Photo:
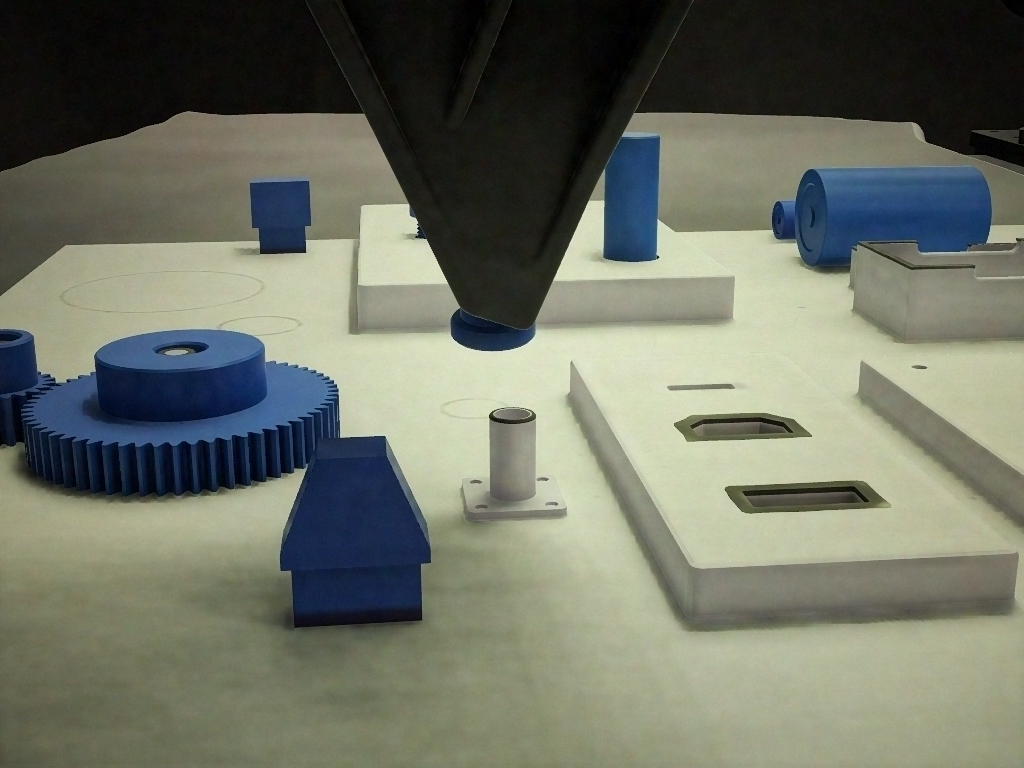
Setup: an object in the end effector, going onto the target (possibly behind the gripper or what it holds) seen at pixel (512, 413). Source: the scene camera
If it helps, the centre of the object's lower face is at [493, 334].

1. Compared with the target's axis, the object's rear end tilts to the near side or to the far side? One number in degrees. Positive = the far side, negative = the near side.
-9.7

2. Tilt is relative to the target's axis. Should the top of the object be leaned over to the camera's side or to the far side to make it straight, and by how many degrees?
To the far side, 9.7 degrees.

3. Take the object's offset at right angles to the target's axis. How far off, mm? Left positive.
3.3 mm

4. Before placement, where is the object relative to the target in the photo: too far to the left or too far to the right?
It's too far to the left.

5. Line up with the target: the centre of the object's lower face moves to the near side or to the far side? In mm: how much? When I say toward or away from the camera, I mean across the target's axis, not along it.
1.9 mm to the far side

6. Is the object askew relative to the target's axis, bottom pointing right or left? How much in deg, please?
0.1° left
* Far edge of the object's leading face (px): [493, 318]
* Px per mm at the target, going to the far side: 1.7
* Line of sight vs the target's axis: 72.4°
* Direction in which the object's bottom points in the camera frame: [0.00, 0.90, 0.44]
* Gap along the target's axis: 14.8 mm
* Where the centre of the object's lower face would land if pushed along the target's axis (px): [493, 416]
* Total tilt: 9.7°
